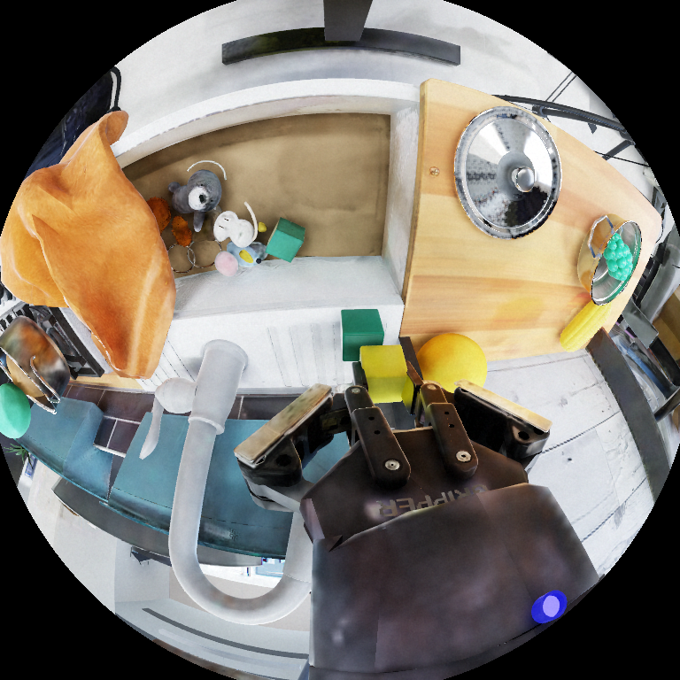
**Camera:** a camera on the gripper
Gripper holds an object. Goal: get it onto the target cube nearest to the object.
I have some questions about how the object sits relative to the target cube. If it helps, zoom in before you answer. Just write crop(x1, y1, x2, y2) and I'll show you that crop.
crop(300, 300, 440, 440)
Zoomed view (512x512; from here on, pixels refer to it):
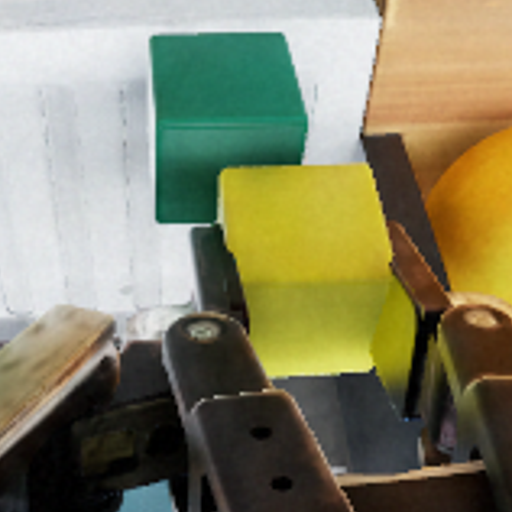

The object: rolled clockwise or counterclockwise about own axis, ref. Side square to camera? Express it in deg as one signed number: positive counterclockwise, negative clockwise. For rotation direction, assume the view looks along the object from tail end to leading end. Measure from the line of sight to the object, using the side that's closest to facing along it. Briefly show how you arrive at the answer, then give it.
Across its leading end, its midline runs from [217, 218] to [360, 213]
Square to the camera, that would run from [218, 227] to [360, 203]
So it's rolled about 11° clockwise
=> -11

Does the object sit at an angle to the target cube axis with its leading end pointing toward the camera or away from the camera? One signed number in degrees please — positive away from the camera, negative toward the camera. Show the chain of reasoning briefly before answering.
Leading end at [289, 215]
20 mm back along its center line: [302, 293]
If it were straight, that would be at [306, 296]
The difference has a component of 3.8 px toward the camera
At about 3.0 px/mm, that's 3.8 / 3.0 = 1.3 mm
Its tail end leans asin(1.3 / 20) = 4° that way, so its leading end points away from the camera
=> 4

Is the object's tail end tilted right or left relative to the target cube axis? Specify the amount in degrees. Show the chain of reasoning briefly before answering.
Leading end at [289, 215]
20 mm back along its center line: [302, 293]
If it were straight, that would be at [306, 296]
The difference has a component of 3.1 px left
At about 5.36 px/mm, that's 3.1 / 5.36 = 0.6 mm
Its tail end leans asin(0.6 / 20) = 2° that way, so its leading end points right
=> left, 2°

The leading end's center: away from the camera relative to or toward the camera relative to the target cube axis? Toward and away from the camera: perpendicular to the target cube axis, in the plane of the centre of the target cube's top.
away

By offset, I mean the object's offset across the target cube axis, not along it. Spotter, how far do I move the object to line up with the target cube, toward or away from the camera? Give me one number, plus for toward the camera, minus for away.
+8.7 mm

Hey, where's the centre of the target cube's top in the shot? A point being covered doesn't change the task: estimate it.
[230, 178]

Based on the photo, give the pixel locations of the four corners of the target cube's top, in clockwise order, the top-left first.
[157, 127], [313, 123], [293, 223], [154, 228]

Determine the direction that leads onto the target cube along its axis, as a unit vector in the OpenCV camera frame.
[-0.05, -0.71, 0.71]

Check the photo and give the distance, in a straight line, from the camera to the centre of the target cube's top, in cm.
17.7 cm

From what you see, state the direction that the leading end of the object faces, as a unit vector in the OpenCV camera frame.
[-0.01, -0.67, 0.75]

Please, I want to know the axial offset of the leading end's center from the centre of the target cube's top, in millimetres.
5.0 mm

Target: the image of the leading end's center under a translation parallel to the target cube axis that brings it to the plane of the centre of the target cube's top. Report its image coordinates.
[285, 197]

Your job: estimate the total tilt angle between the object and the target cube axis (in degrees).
4°
